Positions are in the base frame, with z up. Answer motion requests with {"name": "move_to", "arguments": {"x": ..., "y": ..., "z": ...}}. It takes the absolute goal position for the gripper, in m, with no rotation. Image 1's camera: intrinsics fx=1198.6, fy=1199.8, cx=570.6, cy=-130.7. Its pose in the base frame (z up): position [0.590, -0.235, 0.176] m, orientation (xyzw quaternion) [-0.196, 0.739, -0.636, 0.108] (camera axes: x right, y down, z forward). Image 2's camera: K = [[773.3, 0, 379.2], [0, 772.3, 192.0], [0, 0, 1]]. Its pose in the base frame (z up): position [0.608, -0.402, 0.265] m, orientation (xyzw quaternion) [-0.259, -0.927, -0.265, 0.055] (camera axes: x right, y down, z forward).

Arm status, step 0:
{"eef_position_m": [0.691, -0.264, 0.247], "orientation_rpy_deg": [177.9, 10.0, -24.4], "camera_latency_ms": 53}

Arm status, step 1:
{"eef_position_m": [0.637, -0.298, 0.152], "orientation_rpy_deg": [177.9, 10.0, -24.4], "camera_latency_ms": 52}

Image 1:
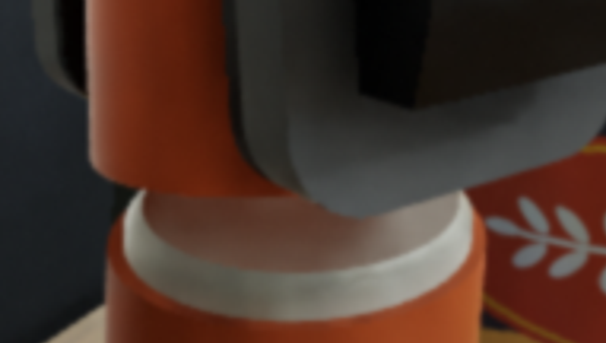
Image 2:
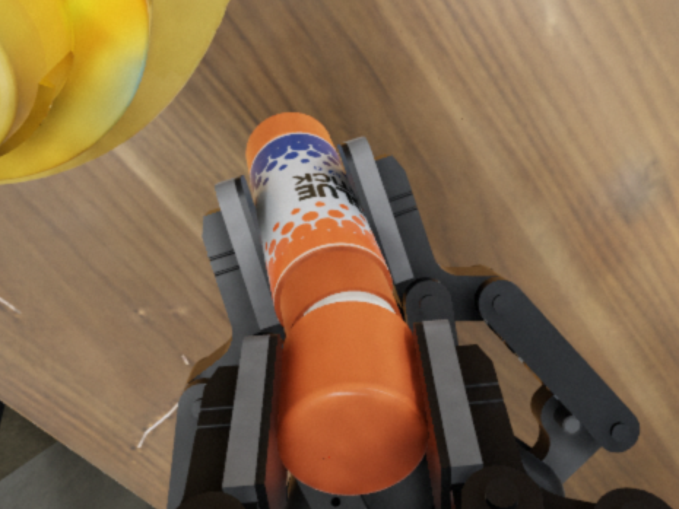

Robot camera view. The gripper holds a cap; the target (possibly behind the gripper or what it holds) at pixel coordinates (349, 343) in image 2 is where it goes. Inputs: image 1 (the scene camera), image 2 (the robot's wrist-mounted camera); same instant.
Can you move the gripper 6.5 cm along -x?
{"name": "move_to", "arguments": {"x": 0.572, "y": -0.298, "z": 0.152}}
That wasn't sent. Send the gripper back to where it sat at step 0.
{"name": "move_to", "arguments": {"x": 0.691, "y": -0.264, "z": 0.247}}
